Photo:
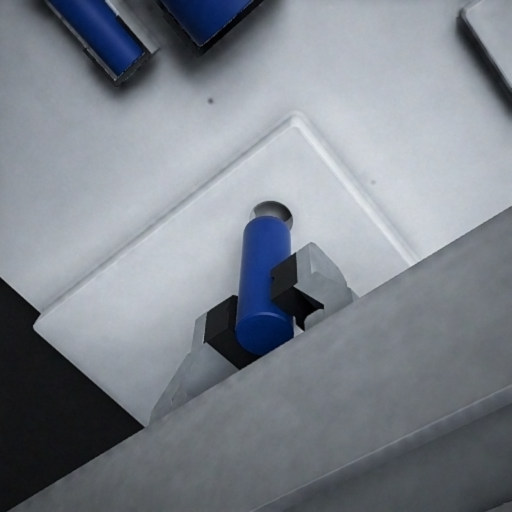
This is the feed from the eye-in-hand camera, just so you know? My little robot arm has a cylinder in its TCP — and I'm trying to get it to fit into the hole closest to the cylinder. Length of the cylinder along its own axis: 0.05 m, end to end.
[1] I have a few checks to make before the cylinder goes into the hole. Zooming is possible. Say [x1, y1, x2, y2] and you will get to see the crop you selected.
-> [170, 110, 450, 390]
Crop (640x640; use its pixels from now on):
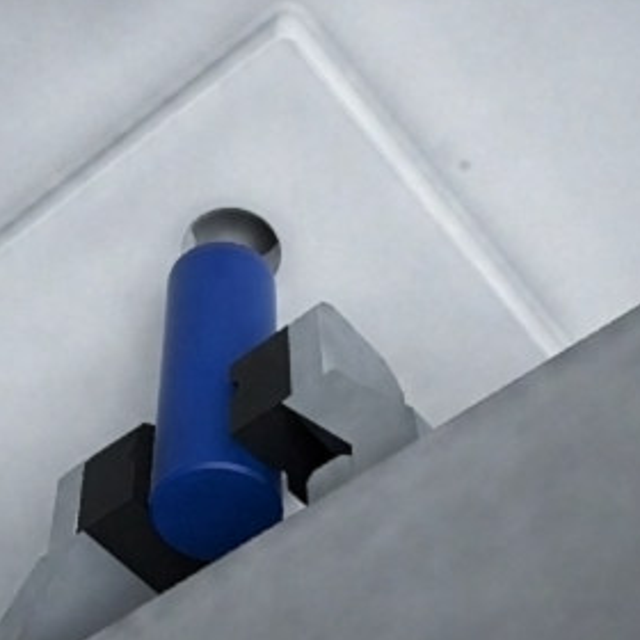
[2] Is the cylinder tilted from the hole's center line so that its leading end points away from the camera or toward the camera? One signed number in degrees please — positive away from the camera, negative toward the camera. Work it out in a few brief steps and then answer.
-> If it were straight, the cylinder would be seen about 27° from end-on
It's seen about 34° from end-on
Its rear end leans 34 - 27 = 7° away from the camera, so its leading end points toward the camera
=> -7
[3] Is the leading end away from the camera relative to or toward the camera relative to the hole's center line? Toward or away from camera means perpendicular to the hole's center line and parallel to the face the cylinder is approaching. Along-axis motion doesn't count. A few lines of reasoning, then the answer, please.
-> Leading end at [221, 285], hole at [230, 254]
Gap along the axis ≈ 27.4 mm
Pushed straight in, it lands at [234, 211]
Its miss has a component of 42.6 px toward the camera
Scale that way ≈ 5.41 px/mm
Offset = 42.6 / 5.41 = 7.9 mm
=> Toward
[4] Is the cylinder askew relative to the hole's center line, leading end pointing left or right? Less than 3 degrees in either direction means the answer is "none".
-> Left
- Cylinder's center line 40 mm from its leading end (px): [217, 462]
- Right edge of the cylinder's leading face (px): [275, 292]
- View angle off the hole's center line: 26 degrees
